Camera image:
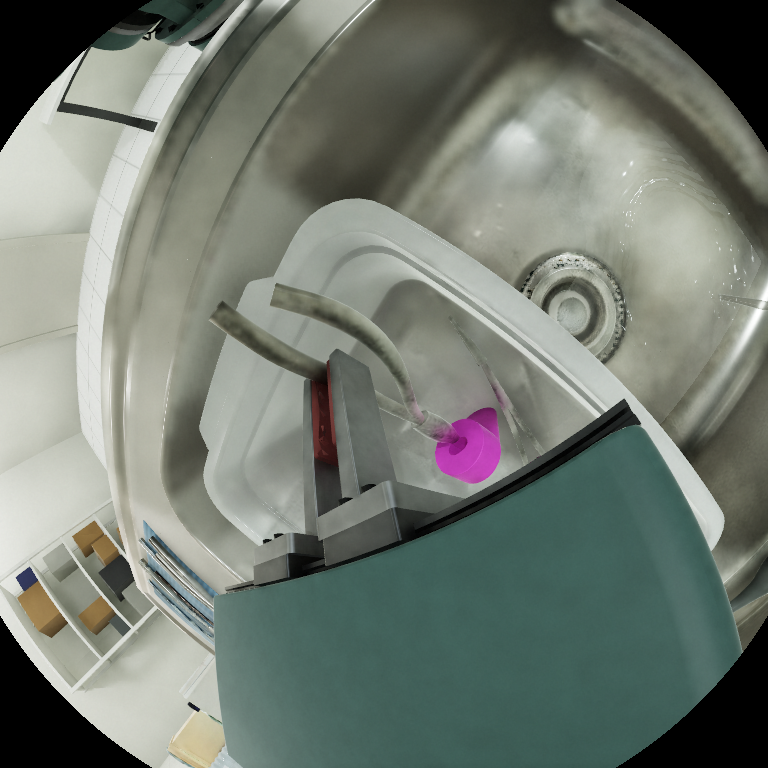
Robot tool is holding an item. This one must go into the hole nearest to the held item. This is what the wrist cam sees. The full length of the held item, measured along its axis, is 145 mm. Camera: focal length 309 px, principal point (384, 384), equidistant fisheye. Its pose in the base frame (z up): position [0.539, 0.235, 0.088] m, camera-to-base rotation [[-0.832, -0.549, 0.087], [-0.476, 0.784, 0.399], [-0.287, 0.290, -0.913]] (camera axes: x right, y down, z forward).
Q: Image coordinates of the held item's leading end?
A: (454, 439)
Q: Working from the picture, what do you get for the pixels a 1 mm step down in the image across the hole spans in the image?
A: 1.7
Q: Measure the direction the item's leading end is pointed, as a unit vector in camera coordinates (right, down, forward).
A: [0.69, 0.42, 0.58]
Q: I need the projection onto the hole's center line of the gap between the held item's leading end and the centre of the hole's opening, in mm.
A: 1.1 mm
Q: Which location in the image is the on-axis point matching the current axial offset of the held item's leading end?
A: (456, 445)
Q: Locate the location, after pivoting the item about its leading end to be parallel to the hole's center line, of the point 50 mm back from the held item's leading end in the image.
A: (394, 403)
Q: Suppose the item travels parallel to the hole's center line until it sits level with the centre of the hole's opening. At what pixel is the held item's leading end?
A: (455, 439)
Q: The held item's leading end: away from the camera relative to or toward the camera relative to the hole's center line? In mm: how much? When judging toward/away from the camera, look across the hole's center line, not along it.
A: away, 4.1 mm
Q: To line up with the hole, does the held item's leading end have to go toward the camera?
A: yes
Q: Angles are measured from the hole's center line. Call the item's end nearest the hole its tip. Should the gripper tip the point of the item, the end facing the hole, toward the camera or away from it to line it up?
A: Toward the camera
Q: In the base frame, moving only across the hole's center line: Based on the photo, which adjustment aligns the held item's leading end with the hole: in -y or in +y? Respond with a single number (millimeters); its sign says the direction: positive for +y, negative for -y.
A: 0.7
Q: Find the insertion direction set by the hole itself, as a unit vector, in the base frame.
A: [-0.83, 0.21, -0.52]
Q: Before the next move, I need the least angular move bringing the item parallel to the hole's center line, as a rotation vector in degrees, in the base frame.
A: [0, 6, 2]
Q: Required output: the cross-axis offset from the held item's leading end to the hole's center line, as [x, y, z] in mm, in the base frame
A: [-2.4, 0.7, 4.1]
